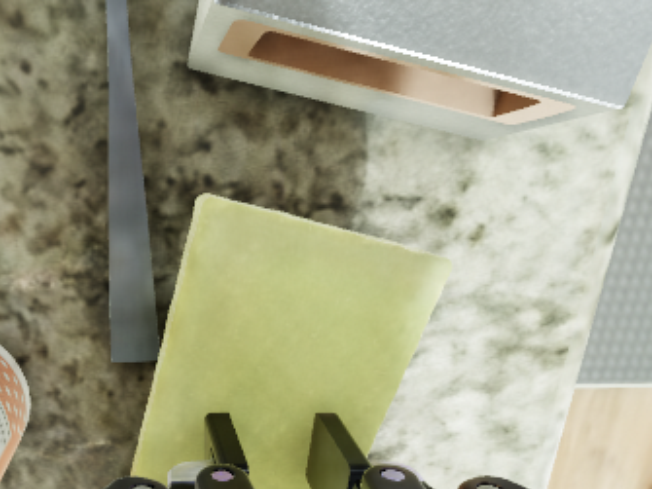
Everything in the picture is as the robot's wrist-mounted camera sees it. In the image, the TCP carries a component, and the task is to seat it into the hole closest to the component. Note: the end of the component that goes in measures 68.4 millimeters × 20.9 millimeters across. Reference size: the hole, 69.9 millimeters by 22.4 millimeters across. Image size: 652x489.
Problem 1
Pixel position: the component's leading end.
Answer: [325, 224]
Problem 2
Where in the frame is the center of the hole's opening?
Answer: [390, 77]
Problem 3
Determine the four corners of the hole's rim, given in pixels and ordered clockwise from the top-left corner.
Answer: [265, 29], [546, 101], [492, 117], [246, 55]
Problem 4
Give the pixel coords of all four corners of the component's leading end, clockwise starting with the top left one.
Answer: [200, 190], [425, 249], [458, 260], [205, 194]
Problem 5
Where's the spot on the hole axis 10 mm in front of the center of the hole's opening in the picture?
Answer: [377, 123]
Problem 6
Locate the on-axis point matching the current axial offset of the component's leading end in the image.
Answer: [346, 229]
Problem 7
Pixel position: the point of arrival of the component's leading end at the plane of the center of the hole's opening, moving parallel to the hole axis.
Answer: [368, 68]
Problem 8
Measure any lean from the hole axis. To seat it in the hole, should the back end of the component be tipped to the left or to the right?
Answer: right
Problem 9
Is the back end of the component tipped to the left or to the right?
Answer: left
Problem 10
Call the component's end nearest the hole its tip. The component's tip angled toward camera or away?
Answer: toward
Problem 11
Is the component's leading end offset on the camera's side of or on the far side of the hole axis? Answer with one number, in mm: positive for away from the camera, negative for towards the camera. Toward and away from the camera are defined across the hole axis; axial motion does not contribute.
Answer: -5
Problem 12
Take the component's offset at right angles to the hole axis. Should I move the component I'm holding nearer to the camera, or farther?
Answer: I should move it farther.
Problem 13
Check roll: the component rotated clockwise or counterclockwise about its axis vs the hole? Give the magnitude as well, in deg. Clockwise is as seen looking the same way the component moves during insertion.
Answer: counterclockwise, 1 degree
